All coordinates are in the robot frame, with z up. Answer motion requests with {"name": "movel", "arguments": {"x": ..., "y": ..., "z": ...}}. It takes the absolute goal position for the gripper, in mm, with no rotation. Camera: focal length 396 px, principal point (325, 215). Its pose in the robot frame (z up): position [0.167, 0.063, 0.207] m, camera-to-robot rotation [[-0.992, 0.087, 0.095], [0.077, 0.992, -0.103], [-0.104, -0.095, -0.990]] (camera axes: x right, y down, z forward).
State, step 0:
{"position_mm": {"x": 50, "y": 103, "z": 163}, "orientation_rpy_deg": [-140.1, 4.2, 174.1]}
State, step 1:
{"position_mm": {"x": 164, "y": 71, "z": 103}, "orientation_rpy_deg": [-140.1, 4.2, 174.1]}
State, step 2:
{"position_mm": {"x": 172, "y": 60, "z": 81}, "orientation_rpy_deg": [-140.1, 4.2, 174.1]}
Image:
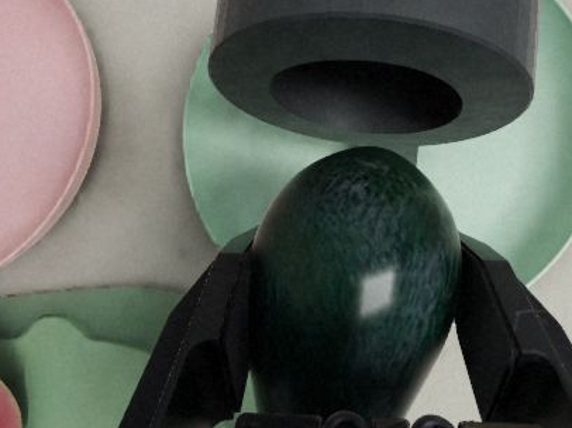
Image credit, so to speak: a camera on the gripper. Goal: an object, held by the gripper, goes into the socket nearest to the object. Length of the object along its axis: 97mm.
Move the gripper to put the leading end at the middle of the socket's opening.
{"name": "movel", "arguments": {"x": 175, "y": 44, "z": 75}}
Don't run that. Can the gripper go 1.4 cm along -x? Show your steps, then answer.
Now at {"x": 172, "y": 60, "z": 81}
Move by {"x": -14, "y": 0, "z": 0}
x: 172 - 14 = 158
y: 60 + 0 = 60
z: 81 + 0 = 81
=> {"name": "movel", "arguments": {"x": 158, "y": 60, "z": 81}}
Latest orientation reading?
[-140.1, 4.2, 174.1]
